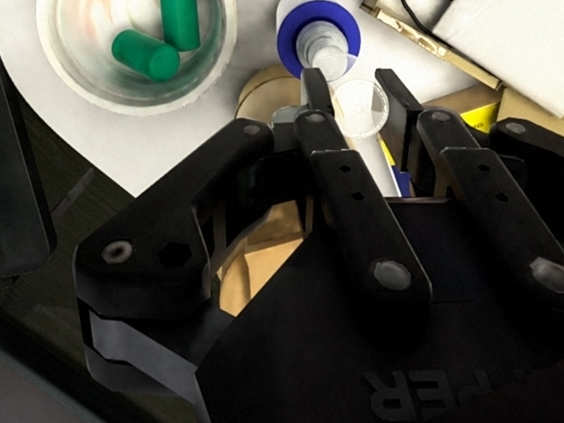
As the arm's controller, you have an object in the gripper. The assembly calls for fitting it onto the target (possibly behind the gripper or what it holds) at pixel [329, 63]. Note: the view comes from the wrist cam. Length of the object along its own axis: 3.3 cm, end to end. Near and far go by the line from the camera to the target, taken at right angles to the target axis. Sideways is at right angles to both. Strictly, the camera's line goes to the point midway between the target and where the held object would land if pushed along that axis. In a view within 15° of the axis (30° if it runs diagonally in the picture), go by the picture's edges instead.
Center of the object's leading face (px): (340, 86)
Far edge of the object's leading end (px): (355, 115)
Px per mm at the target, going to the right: 2.1
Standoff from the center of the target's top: 31.6 mm
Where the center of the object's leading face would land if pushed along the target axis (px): (331, 66)
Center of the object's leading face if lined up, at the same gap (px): (338, 81)
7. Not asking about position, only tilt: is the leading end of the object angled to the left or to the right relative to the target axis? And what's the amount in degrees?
3° left
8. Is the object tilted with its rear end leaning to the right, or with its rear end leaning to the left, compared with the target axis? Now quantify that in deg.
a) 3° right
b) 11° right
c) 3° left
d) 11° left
a
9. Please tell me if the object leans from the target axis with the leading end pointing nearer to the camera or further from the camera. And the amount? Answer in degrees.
2° further
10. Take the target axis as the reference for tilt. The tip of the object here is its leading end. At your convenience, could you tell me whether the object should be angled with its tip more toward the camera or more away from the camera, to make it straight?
Toward
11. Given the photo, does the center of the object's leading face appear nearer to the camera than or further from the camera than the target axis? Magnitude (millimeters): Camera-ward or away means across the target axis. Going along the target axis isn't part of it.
2.0 mm further
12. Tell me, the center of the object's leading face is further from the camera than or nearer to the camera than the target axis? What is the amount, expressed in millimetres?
2.0 mm further
